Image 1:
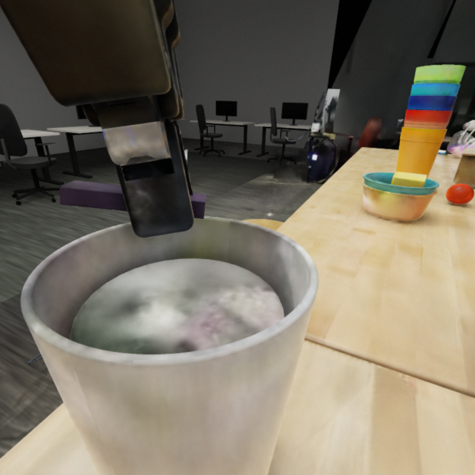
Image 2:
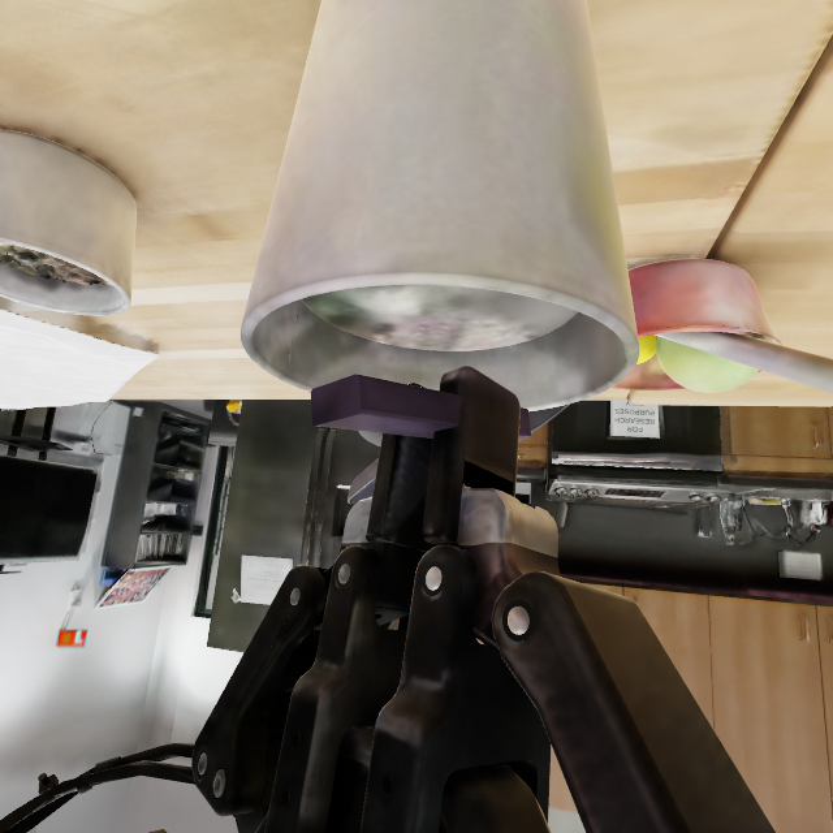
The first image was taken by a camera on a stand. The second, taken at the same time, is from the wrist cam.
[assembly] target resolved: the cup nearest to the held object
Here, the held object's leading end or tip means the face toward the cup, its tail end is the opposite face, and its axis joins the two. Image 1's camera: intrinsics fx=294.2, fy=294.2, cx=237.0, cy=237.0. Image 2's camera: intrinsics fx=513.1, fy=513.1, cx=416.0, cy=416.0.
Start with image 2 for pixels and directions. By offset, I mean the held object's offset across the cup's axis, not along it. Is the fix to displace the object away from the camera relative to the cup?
Yes
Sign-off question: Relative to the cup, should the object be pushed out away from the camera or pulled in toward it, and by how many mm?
Out away from the camera, 24.9 mm
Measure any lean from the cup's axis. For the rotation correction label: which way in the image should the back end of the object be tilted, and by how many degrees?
Left, 7.0°
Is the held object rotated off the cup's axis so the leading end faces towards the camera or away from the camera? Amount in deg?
1.4° towards
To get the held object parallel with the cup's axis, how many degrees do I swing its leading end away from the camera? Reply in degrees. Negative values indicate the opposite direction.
1.4
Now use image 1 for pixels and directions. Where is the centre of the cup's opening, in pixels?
(181, 260)
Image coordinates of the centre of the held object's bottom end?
(138, 208)
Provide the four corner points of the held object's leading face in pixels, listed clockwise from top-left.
(59, 205), (76, 197), (205, 210), (203, 219)
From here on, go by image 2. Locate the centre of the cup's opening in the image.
(436, 368)
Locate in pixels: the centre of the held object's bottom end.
(433, 399)
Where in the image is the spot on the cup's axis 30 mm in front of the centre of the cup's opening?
(429, 479)
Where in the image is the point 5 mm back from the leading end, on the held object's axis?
(434, 422)
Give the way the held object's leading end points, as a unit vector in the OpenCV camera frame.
[-0.06, -0.98, 0.19]
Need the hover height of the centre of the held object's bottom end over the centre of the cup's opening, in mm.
15.1
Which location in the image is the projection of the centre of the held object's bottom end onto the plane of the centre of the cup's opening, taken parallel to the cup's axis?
(437, 333)
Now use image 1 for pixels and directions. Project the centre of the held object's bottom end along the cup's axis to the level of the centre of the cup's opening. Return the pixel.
(141, 241)
